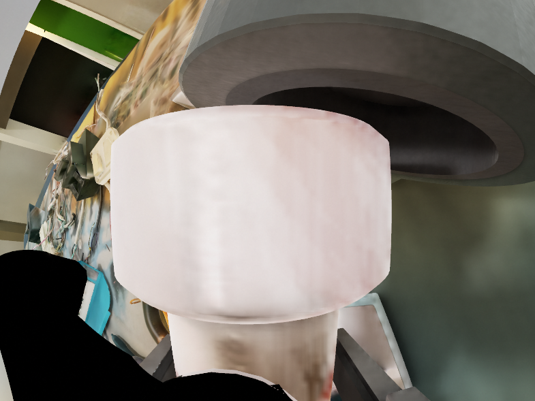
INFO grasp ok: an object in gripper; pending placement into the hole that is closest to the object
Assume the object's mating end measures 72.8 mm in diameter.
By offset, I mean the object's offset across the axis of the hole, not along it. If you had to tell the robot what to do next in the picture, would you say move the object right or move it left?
I'd say move it right.

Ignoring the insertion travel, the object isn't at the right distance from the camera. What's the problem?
It's too close to the camera.

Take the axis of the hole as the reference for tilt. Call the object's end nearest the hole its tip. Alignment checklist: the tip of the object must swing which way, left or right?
right
